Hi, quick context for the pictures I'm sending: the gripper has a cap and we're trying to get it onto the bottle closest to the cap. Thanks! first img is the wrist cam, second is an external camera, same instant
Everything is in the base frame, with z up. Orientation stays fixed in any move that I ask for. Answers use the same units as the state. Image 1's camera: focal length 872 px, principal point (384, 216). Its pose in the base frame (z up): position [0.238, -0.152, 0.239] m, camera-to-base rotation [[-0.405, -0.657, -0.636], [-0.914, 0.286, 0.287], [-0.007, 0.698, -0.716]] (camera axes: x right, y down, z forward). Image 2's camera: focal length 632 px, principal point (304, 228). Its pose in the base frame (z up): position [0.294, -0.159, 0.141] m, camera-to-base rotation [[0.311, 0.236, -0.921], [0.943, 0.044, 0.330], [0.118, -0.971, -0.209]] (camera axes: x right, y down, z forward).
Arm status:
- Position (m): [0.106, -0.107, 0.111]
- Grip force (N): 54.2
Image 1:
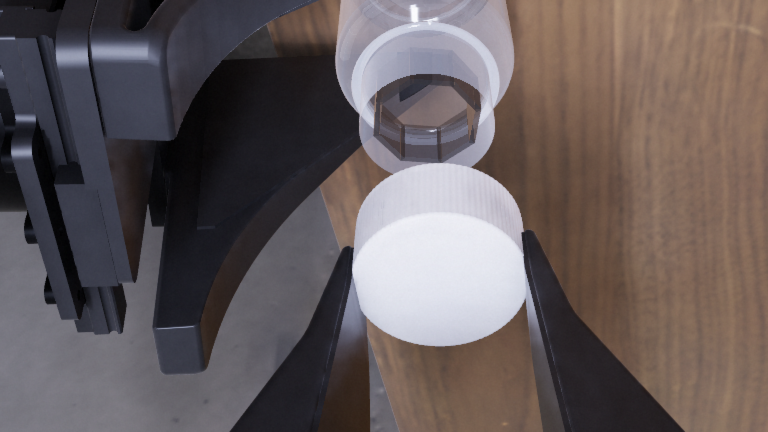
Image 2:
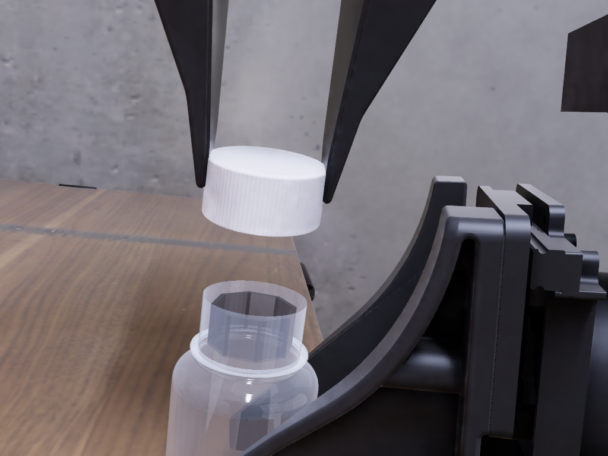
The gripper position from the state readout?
[0.106, -0.107, 0.111]

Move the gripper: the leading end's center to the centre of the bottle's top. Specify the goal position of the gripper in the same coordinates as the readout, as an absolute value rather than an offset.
[0.116, -0.109, 0.085]
